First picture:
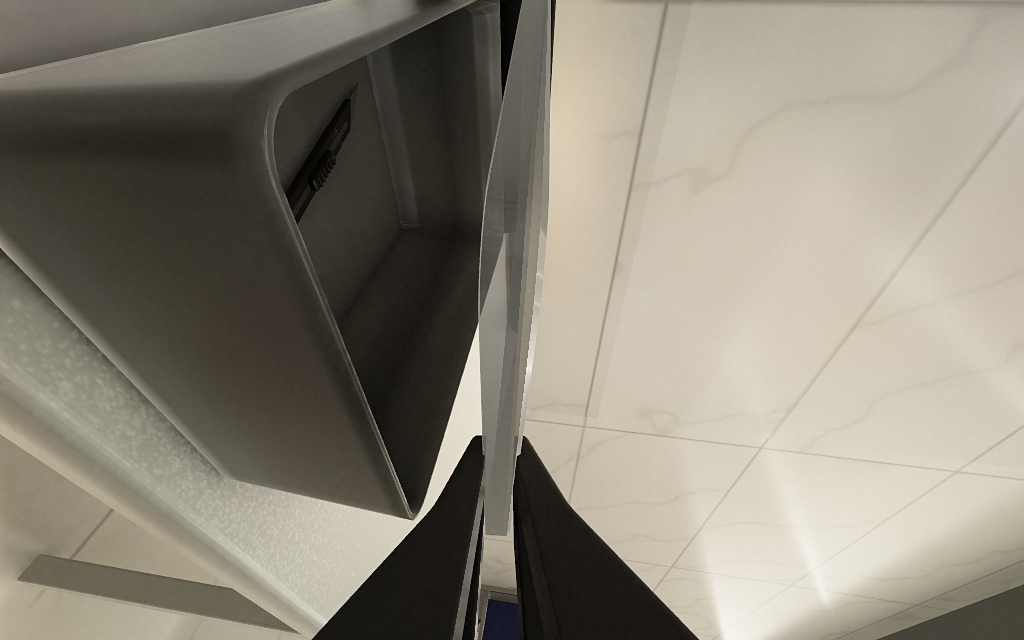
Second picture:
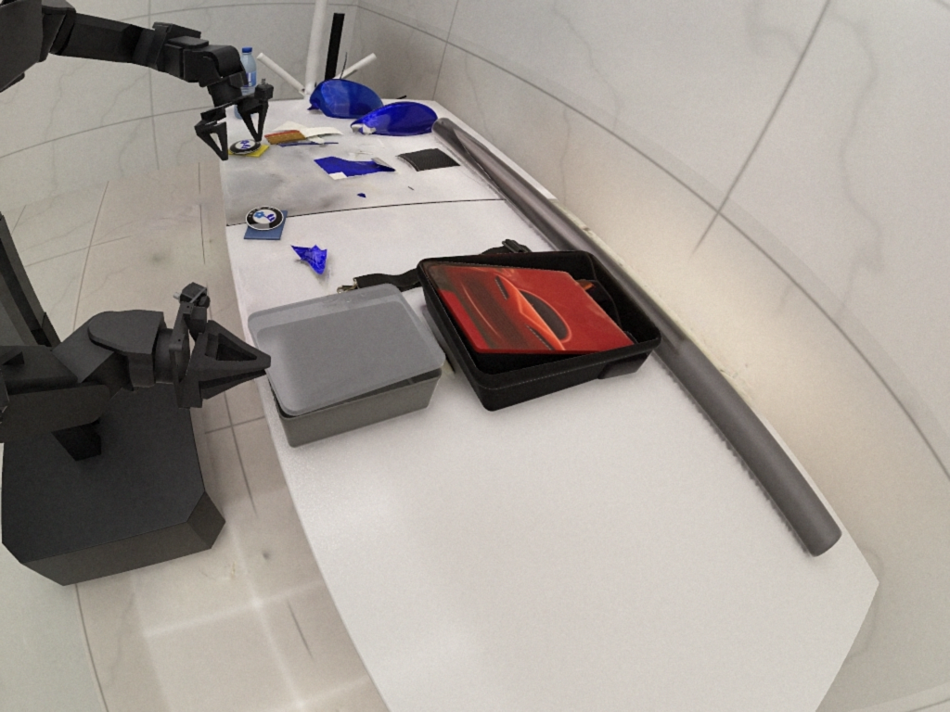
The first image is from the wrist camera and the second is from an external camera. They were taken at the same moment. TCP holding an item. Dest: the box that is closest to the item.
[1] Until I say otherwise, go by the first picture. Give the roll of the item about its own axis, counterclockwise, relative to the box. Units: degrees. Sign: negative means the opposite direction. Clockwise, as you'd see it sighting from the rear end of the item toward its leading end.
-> 6.5
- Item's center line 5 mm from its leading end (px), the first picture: (523, 224)
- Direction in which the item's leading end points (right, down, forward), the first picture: [-1.00, -0.07, 0.01]
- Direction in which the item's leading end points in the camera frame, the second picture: [-0.34, 0.63, 0.70]
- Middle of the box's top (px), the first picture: (463, 216)
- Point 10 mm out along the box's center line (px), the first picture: (487, 218)
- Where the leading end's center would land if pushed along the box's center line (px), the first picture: (462, 220)
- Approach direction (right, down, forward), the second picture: [-0.25, 0.65, 0.72]
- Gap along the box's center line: 20.0 mm
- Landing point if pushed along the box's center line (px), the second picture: (345, 353)

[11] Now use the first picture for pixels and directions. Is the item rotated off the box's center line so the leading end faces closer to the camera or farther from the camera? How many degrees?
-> 5.8 degrees closer

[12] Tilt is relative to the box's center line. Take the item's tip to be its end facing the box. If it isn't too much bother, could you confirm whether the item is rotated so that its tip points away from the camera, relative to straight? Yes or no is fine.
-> No
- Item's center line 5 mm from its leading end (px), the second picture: (346, 339)
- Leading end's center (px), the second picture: (345, 342)
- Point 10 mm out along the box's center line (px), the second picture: (347, 347)
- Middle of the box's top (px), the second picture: (346, 352)
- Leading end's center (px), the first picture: (510, 223)
